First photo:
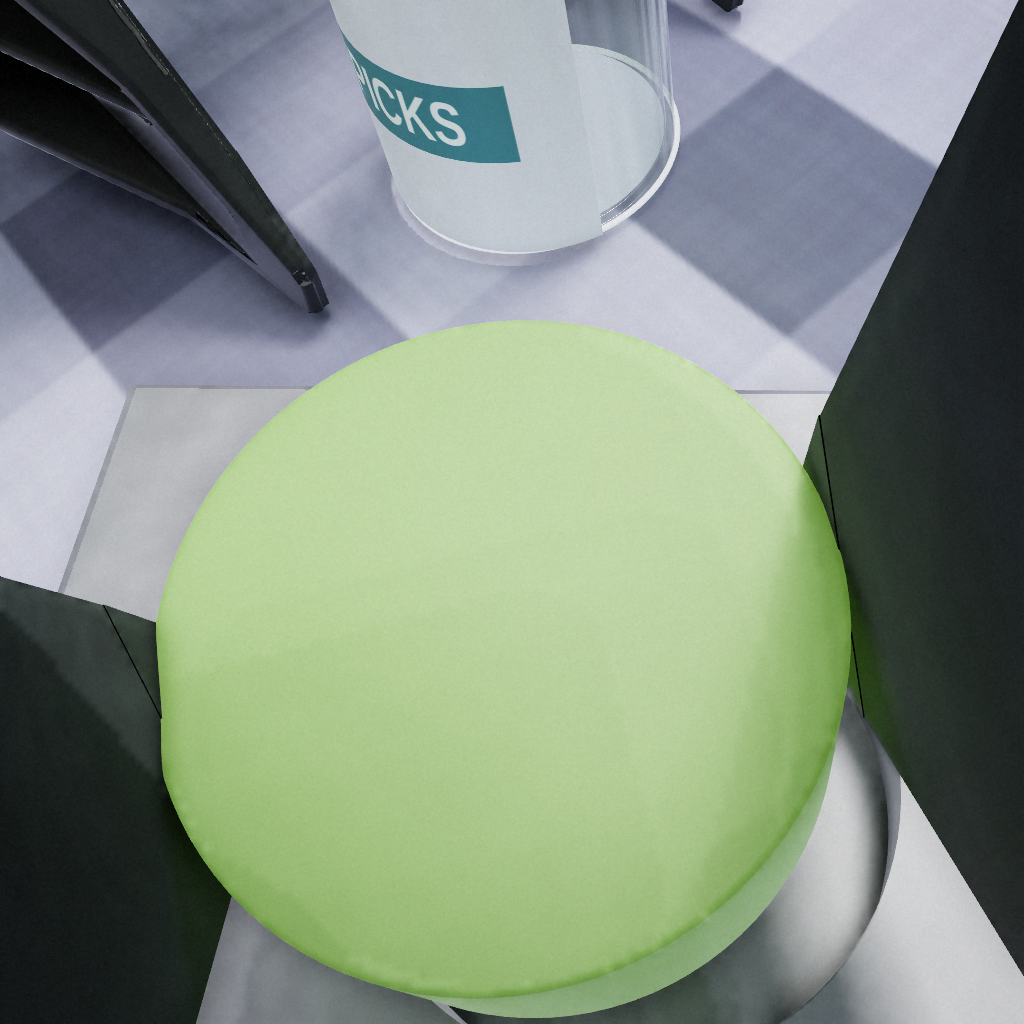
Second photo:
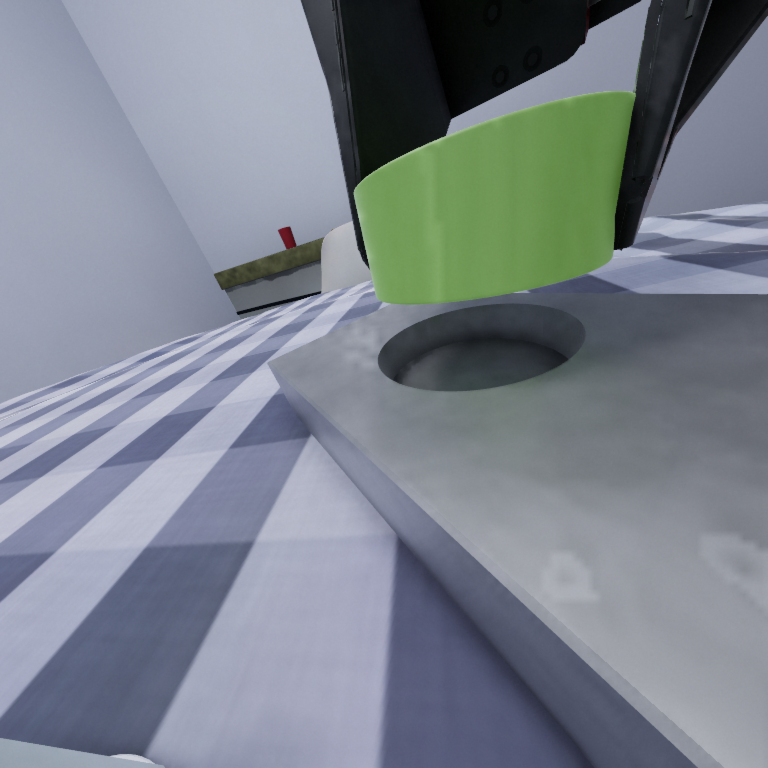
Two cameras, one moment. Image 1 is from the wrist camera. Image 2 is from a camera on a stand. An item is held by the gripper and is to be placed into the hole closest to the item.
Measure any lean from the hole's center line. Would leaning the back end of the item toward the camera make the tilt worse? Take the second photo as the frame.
No
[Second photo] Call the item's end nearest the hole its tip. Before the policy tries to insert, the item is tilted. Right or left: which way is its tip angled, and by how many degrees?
Left, 3 degrees
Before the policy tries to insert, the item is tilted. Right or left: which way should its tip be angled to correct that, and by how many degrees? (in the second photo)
Right, 3 degrees
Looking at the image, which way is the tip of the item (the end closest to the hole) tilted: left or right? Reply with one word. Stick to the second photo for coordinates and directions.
left
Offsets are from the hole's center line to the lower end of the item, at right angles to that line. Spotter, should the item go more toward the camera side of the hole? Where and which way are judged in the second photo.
No
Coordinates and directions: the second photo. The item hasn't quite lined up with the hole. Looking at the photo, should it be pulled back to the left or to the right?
It should be pulled back to the left.
